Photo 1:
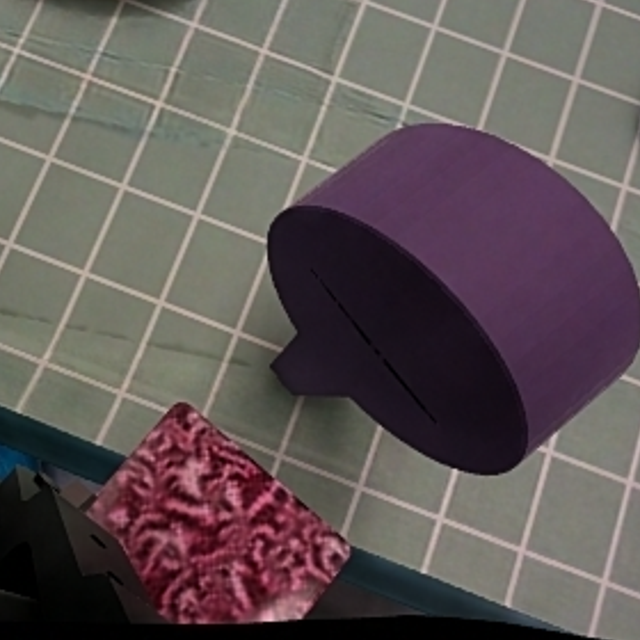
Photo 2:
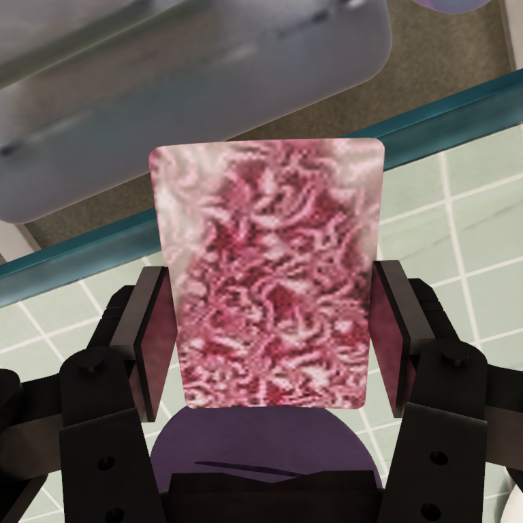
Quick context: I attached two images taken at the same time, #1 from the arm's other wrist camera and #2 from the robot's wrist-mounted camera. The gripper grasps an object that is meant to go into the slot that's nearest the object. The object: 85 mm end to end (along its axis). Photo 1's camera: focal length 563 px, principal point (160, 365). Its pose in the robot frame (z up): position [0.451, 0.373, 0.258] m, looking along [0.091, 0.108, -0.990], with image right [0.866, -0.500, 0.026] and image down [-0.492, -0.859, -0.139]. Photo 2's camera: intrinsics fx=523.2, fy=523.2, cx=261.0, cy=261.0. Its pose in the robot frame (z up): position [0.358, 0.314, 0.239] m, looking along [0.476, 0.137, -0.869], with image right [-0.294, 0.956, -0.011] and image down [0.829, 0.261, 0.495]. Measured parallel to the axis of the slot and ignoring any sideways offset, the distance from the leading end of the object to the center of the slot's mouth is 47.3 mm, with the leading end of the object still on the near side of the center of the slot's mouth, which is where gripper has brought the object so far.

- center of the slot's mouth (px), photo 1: (372, 346)
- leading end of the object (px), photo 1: (266, 471)
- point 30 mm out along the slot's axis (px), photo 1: (290, 412)
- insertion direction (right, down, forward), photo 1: [0.79, -0.60, 0.11]
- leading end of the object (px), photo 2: (275, 407)
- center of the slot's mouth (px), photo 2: (268, 470)
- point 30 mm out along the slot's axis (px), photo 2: (282, 414)
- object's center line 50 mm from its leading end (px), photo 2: (270, 270)
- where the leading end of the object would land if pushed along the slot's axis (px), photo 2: (252, 502)
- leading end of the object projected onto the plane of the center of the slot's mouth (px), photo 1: (410, 354)

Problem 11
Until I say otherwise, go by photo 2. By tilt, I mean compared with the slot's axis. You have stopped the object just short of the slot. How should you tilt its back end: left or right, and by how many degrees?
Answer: Right, 11°

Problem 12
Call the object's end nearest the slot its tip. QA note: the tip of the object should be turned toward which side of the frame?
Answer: Left

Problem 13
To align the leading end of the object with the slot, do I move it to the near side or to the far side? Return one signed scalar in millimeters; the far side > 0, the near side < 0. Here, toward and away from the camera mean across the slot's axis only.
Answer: 15

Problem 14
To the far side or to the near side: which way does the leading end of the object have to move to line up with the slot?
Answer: far side

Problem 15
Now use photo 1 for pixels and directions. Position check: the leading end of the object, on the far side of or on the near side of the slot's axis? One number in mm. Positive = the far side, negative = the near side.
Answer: -14

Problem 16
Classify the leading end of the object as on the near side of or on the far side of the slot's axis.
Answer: near side
